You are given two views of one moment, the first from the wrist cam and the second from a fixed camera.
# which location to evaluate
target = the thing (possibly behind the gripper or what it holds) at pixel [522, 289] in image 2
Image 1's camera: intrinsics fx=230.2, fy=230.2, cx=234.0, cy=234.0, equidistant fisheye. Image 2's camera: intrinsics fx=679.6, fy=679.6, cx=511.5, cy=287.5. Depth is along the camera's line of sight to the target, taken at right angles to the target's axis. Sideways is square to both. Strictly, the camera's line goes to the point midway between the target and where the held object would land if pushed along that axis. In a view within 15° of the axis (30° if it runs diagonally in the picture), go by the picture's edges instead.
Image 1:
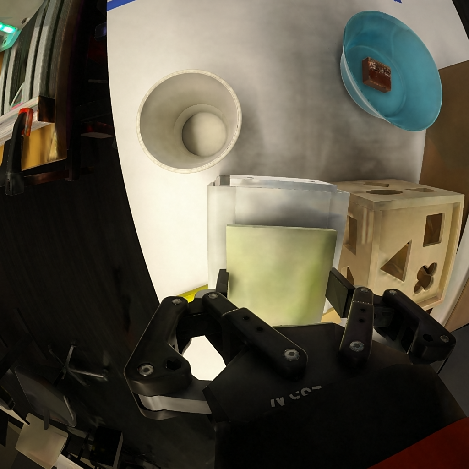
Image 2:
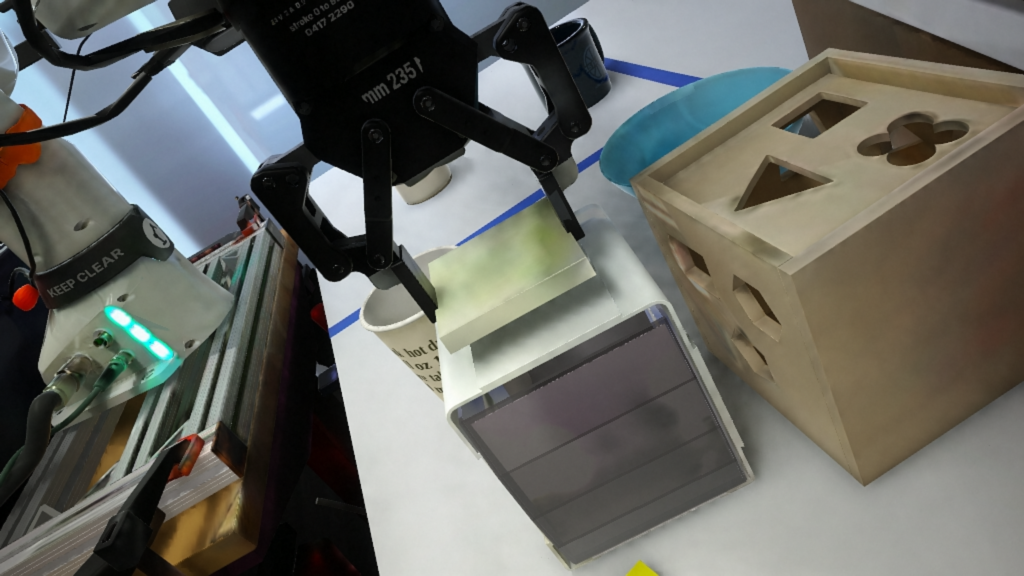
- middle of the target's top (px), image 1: (277, 257)
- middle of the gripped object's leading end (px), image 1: (277, 277)
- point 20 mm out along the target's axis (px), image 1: (282, 269)
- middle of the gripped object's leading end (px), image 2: (508, 276)
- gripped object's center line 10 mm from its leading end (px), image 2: (498, 261)
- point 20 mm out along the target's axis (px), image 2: (504, 260)
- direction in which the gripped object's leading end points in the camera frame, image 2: [0.48, 0.74, 0.48]
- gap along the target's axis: 15.7 mm
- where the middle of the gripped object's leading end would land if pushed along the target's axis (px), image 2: (522, 299)
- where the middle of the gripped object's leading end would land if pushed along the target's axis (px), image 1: (274, 268)

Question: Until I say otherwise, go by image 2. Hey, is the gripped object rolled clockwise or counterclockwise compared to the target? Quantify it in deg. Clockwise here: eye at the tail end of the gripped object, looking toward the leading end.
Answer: counterclockwise, 1°

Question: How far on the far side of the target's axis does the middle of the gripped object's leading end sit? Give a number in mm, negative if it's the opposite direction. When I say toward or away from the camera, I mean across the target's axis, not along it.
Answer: -9.0

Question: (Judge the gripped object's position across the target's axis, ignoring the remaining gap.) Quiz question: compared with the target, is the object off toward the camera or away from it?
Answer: Toward it

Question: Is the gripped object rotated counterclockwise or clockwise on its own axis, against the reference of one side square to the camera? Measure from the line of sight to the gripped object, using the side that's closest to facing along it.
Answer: clockwise

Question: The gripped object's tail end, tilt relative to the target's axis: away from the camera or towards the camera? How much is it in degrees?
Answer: away, 1°

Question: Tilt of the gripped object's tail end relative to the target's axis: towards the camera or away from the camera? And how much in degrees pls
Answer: away, 1°
